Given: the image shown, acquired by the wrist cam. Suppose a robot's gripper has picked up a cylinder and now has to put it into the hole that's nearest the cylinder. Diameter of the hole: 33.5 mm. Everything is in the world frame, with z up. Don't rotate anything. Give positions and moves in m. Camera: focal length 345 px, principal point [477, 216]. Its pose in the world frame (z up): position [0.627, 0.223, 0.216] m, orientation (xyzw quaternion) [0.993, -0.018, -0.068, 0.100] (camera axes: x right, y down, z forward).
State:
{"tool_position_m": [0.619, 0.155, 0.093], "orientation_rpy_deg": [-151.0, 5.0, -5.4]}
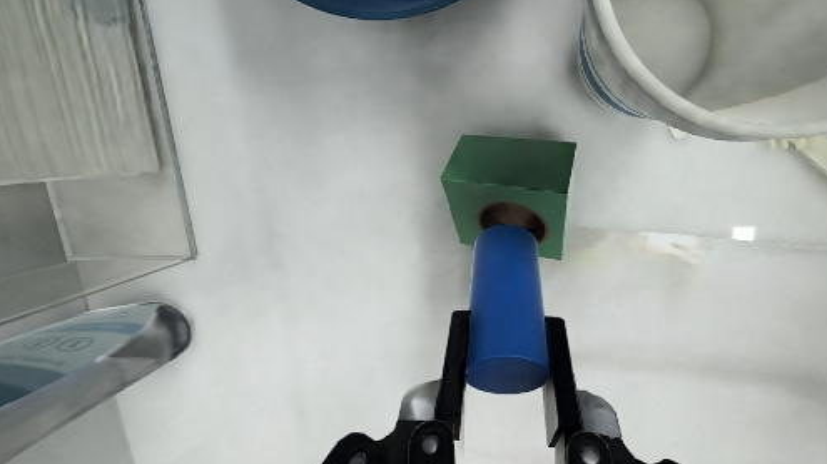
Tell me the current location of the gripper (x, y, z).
[0.619, 0.155, 0.093]
